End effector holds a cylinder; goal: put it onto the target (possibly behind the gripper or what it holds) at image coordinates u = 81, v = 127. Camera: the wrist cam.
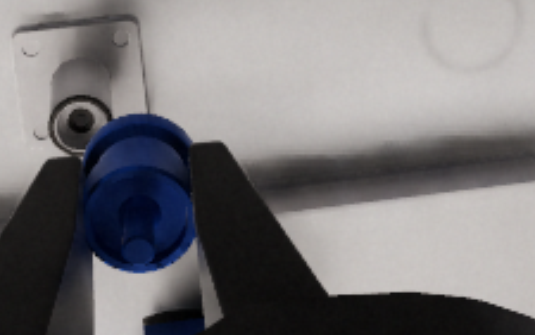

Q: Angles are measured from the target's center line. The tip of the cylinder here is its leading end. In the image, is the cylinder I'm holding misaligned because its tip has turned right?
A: Yes
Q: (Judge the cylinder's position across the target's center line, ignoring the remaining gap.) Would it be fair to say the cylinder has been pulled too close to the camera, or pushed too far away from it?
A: pushed
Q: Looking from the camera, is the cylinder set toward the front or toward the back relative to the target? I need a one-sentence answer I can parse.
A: It is set toward the back.
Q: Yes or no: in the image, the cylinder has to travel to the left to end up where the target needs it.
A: Yes
